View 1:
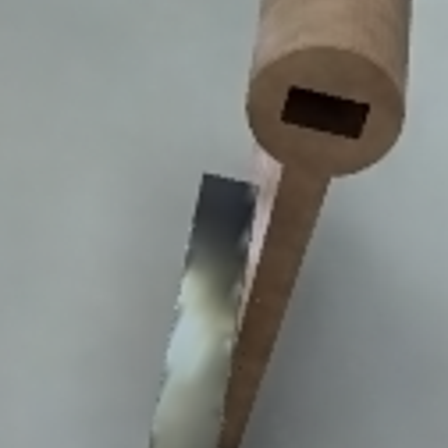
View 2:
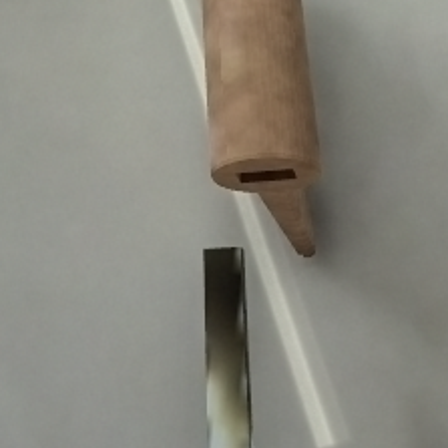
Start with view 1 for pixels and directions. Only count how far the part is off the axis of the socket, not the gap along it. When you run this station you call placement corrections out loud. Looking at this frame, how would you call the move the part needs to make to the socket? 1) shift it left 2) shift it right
2
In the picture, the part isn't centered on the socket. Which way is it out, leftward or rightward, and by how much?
Leftward, 8.9 mm
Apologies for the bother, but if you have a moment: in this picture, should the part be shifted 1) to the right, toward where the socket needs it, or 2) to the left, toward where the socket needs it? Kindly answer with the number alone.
1
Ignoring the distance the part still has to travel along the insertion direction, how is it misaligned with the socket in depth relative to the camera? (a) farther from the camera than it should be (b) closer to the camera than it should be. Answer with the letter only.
a
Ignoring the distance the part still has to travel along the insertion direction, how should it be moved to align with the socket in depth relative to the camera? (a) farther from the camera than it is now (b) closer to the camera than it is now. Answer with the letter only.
b
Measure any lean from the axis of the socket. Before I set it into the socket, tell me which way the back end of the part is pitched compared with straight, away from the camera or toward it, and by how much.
Toward the camera by 2°
